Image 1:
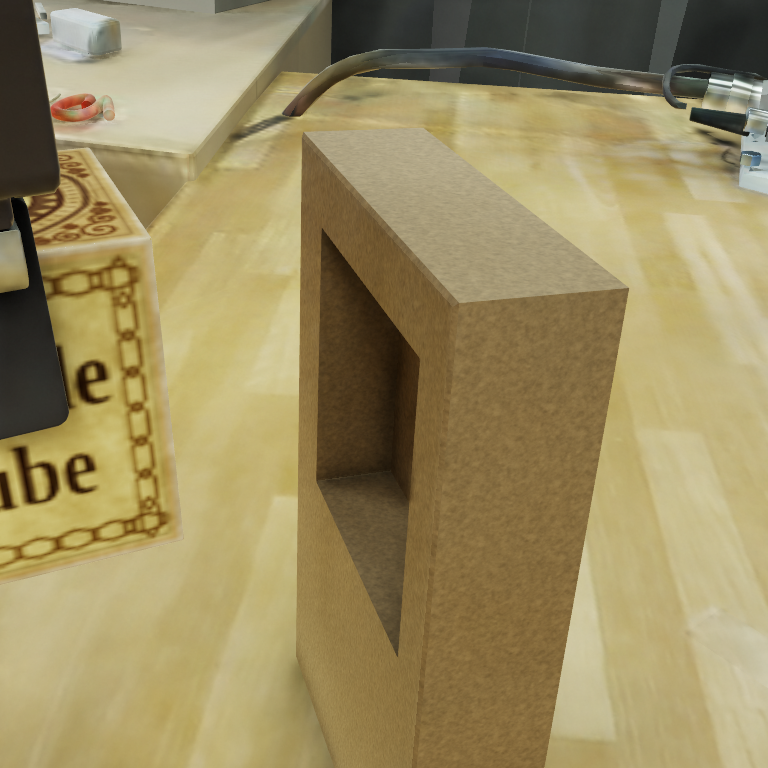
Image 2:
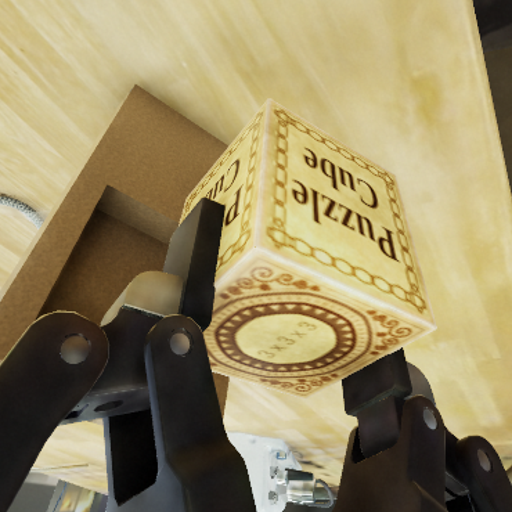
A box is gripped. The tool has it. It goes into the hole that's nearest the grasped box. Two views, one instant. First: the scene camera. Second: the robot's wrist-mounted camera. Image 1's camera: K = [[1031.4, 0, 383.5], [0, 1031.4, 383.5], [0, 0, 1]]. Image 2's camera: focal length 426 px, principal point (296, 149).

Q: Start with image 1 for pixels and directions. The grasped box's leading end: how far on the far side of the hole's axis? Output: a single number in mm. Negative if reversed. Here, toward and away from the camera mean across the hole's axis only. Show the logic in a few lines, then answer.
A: Image 1: leading end at (135, 335), hole at (357, 432)
Image 2: leading end at (241, 291), hole at (145, 274)
Let g be the gap along the axis, d the offset away from image 1's camera, and s the offset downward in image 1
s ≈ -23.6 mm
In image 1 it looks 40.9 mm out along the axis: 0.96 g + 0.26 d + 0.02 s = 40.9
In image 2 it looks 21.0 mm out along the axis: 0.58 g + 0.69 d + 0.43 s = 21.0
Solving: g = 40.0 mm, d = 11.5 mm
Answer: 11.5

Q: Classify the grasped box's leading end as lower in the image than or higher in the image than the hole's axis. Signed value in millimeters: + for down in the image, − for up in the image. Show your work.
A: Leading end at (135, 335), hole at (357, 432)
Gap along the axis ≈ 39.6 mm
Pushed straight in, it lands at (330, 317)
Its miss has a component of 116.9 px up in the image
Scale that way ≈ 4.96 px/mm
Offset = 116.9 / 4.96 = 23.6 mm
Answer: -23.6

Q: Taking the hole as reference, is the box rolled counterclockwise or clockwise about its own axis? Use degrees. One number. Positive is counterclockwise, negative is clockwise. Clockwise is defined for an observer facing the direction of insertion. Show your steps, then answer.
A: Across its leading end, its midline runs from (116, 186) to (150, 464)
Matched to the hole, that would run from (117, 187) to (150, 462)
So it's rolled about 1° counterclockwise
Answer: 1

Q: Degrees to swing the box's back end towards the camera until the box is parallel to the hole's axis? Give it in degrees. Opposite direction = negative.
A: -4

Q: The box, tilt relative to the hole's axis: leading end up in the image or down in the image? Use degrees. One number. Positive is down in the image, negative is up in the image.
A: -5

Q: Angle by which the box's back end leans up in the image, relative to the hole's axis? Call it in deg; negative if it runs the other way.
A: -5
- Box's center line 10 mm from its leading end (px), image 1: (83, 343)
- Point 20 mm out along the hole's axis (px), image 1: (257, 444)
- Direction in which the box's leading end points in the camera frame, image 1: [0.92, -0.19, 0.36]
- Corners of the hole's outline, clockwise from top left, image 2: (107, 184), (218, 244), (189, 377), (34, 320)
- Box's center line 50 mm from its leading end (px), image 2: (328, 215)
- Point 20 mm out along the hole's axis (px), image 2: (171, 254)
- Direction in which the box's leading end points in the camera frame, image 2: [-0.59, 0.62, 0.51]
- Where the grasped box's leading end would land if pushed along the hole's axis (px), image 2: (182, 328)
